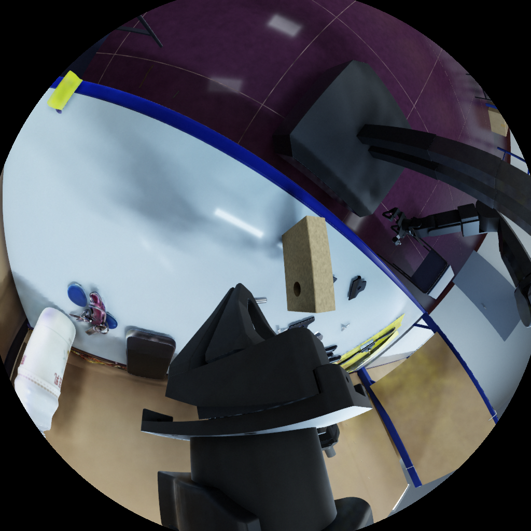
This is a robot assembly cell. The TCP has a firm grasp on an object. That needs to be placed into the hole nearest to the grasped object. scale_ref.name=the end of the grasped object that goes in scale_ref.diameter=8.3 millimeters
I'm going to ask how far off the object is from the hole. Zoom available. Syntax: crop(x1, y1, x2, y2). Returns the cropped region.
crop(240, 250, 340, 350)
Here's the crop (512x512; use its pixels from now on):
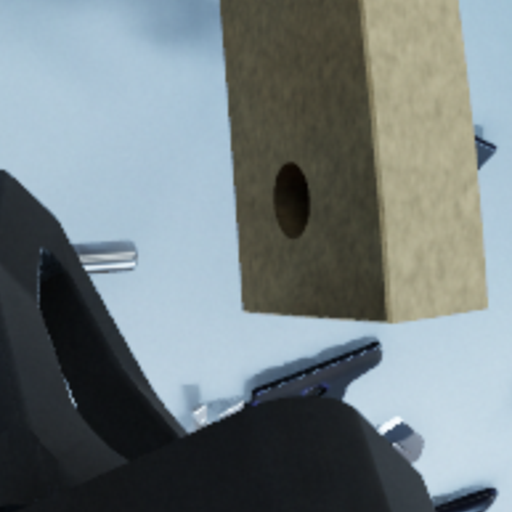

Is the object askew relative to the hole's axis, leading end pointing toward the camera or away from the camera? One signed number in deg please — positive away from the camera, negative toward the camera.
-3.0
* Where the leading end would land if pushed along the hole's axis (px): (295, 243)
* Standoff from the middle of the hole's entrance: 2.82 cm
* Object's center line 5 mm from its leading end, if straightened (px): (103, 257)
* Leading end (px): (134, 255)
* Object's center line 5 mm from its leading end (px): (103, 257)

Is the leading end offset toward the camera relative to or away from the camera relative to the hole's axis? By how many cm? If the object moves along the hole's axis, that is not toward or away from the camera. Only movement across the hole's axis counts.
Toward, 0.06 cm

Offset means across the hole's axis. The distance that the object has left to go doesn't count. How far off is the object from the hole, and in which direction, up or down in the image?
7.1 mm down

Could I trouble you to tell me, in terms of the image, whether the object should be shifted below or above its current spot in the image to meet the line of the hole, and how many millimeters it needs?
Above, 7.1 mm
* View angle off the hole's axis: 62.1 degrees
